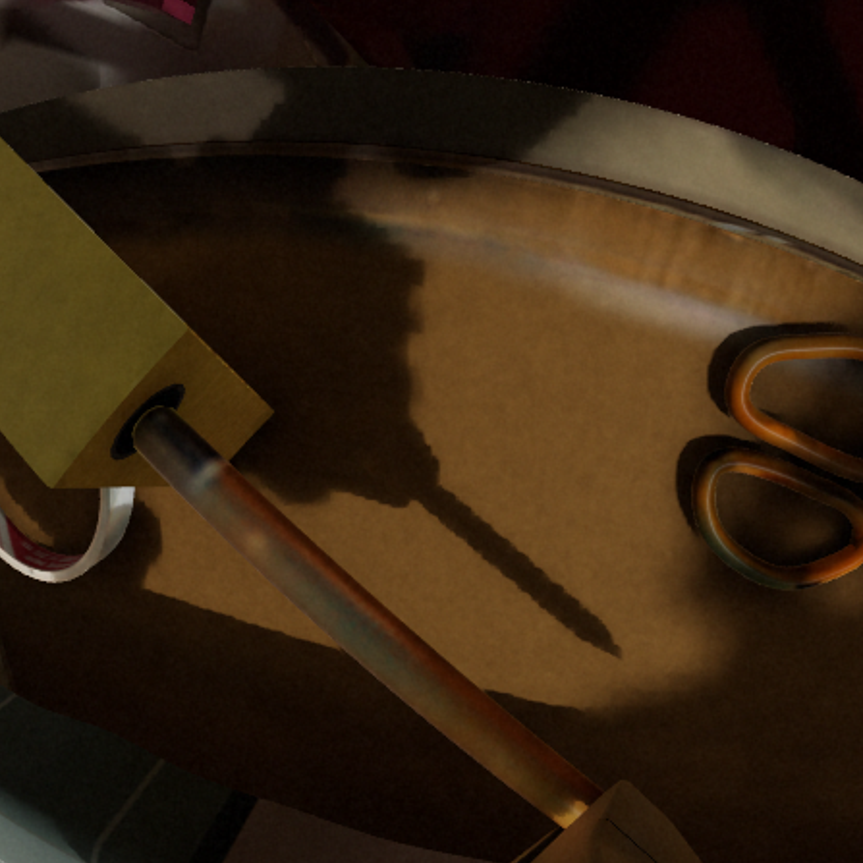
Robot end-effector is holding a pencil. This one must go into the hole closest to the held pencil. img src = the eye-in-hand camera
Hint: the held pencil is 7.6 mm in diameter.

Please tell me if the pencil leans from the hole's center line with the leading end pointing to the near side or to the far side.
Far side
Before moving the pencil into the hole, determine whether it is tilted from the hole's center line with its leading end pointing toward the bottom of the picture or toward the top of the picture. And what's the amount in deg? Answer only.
0.6° down
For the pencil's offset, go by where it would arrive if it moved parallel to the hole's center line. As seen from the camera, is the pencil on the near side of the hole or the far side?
near
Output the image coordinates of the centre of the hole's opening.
(148, 422)
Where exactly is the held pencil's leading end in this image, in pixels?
(147, 421)
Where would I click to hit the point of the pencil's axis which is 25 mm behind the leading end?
(272, 543)
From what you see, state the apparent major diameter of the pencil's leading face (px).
53
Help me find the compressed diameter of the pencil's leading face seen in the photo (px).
24
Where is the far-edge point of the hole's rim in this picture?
(157, 431)
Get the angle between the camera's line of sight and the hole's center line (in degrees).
71.3
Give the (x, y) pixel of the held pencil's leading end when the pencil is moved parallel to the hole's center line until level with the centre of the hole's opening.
(140, 414)
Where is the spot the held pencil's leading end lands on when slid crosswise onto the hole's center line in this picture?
(154, 428)
